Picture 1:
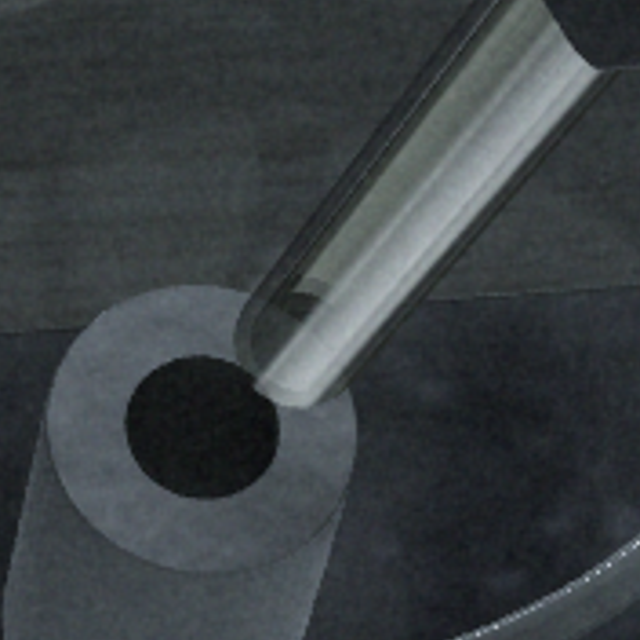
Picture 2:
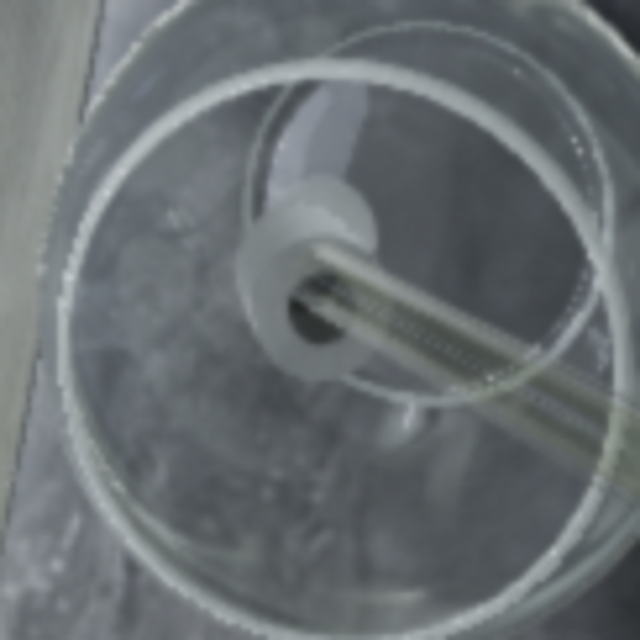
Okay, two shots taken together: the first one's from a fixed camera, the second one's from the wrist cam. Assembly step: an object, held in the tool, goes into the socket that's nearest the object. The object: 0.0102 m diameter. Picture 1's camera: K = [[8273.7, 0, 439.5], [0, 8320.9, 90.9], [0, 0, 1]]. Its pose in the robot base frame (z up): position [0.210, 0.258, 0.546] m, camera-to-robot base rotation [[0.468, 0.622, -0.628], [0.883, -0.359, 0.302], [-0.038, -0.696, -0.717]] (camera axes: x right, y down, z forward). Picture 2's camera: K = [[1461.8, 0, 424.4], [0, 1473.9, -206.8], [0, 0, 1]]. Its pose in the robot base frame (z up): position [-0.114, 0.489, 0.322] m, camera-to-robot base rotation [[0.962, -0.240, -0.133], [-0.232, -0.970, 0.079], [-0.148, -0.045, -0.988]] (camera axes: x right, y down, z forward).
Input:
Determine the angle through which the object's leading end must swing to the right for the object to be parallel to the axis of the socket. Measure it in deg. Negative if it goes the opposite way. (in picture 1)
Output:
5
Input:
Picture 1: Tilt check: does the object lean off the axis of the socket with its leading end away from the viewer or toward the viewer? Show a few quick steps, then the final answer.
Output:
If it were straight, the object would be seen about 25° from end-on
It's seen about 12° from end-on
Its tail end leans 25 - 12 = 13° toward the viewer, so its leading end points away from the viewer
Answer: Away
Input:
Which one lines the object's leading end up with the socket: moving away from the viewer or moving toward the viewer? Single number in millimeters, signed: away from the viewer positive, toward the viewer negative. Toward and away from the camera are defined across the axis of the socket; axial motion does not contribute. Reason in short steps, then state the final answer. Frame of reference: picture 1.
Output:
Picture 1: leading end at x=299, y=342, socket at x=202, y=427
Picture 2: leading end at x=318, y=275, socket at x=322, y=308
Let g be the gap along the axis, d the offset away from picture 1's camera, and s the offset to the right in picture 1
s ≈ 5.5 mm
In picture 1 it looks 8.2 mm out along the axis: 0.41 g + 0.91 d - 0.01 s = 8.2
In picture 2 it looks -4.8 mm out along the axis: 0.24 g - 0.84 d - 0.48 s = -4.8
Solving: g = 8.8 mm, d = 5.1 mm
Answer: -5.1
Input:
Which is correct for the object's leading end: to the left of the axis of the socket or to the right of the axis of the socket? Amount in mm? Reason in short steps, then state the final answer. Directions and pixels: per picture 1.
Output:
Leading end at x=299, y=342, socket at x=202, y=427
Gap along the axis ≈ 8.9 mm
Pushed straight in, it lands at x=286, y=388
Its miss has a component of 70.6 px to the right
Scale that way ≈ 12.84 px/mm
Offset = 70.6 / 12.84 = 5.5 mm
Answer: 5.5 mm right
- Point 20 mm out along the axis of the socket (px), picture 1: x=230, y=322
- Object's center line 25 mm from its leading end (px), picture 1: x=345, y=285
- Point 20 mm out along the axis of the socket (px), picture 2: x=339, y=334
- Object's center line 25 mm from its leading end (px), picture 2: x=378, y=309
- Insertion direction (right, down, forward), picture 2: [-0.20, 0.13, 0.97]
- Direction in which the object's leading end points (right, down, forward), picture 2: [-0.43, 0.09, 0.90]
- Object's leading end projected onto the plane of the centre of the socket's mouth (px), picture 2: x=311, y=266
